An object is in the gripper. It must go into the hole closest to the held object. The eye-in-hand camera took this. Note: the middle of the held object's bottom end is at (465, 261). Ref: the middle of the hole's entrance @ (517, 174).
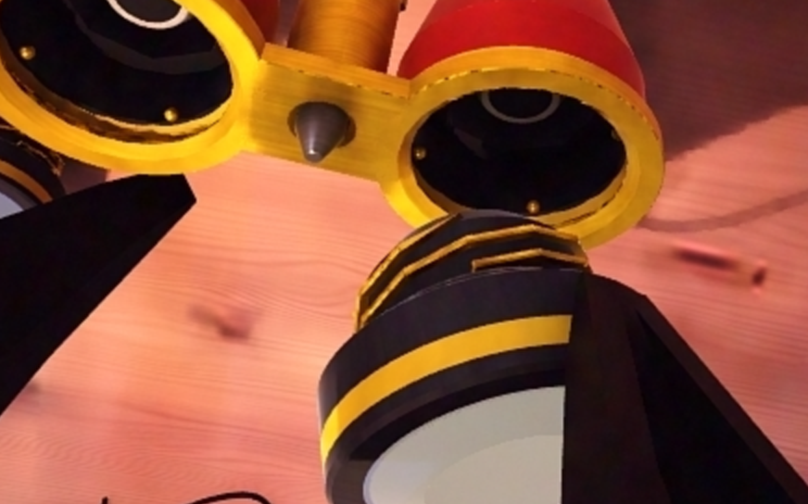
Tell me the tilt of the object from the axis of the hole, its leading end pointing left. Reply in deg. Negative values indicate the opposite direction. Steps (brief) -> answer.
Leading end at (465, 261)
30 mm back along its center line: (505, 431)
If it were straight, that would be at (450, 434)
The difference has a component of 55.0 px right
At about 7.0 px/mm, that's 55.0 / 7.0 = 7.9 mm
Its rear end leans asin(7.9 / 30) = 15° that way, so its leading end points left
Answer: 15

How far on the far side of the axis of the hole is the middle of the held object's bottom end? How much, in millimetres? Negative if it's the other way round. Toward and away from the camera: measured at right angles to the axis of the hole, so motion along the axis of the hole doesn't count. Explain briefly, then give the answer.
Leading end at (465, 261), hole at (517, 174)
Gap along the axis ≈ 23.5 mm
Pushed straight in, it lands at (475, 155)
Its miss has a component of 15.7 px closer to the camera
Scale that way ≈ 3.59 px/mm
Offset = 15.7 / 3.59 = 4.4 mm
Answer: -4.4

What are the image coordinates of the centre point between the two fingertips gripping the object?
(524, 390)

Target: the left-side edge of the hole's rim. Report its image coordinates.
(399, 166)

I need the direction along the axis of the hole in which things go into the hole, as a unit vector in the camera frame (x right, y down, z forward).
[0.06, -0.70, 0.71]

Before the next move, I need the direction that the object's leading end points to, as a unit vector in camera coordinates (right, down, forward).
[-0.21, -0.69, 0.69]

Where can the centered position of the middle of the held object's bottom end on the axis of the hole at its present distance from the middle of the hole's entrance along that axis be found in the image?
(512, 280)

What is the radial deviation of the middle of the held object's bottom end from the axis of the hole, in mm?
9.1 mm
